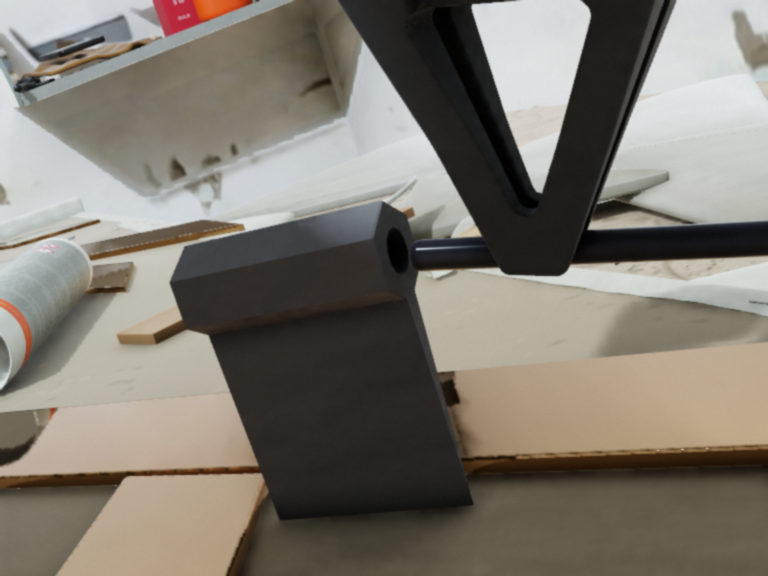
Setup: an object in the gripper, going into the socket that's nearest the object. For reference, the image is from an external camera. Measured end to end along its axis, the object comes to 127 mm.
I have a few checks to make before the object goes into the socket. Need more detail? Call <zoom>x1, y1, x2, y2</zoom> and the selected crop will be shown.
<zoom>370, 190, 540, 360</zoom>
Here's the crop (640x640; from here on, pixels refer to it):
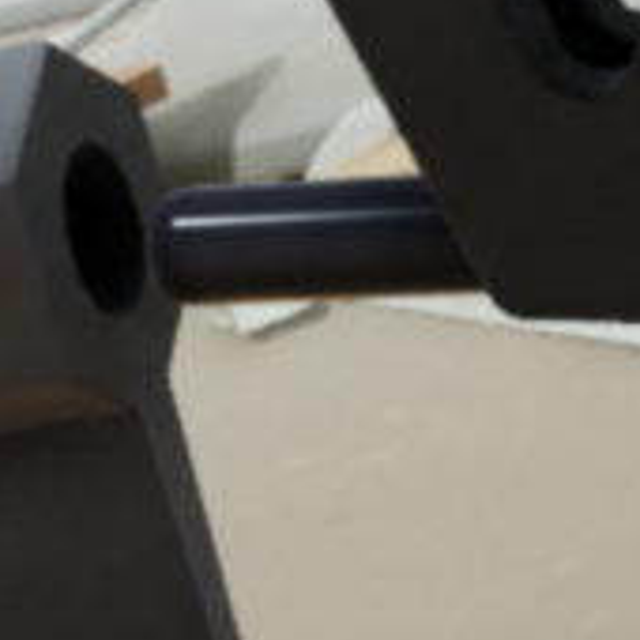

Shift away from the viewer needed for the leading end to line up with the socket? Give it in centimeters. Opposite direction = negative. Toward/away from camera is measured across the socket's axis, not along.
0.00

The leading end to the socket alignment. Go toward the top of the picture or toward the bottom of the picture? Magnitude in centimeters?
0.19 cm up

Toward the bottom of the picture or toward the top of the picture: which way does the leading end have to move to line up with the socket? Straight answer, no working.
up

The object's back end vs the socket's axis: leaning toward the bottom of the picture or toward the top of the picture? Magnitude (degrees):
8 deg down

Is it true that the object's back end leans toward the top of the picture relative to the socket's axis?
no
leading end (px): (163, 248)
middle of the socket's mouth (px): (104, 230)
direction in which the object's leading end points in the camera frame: [-0.91, 0.03, 0.41]
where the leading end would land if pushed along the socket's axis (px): (110, 259)
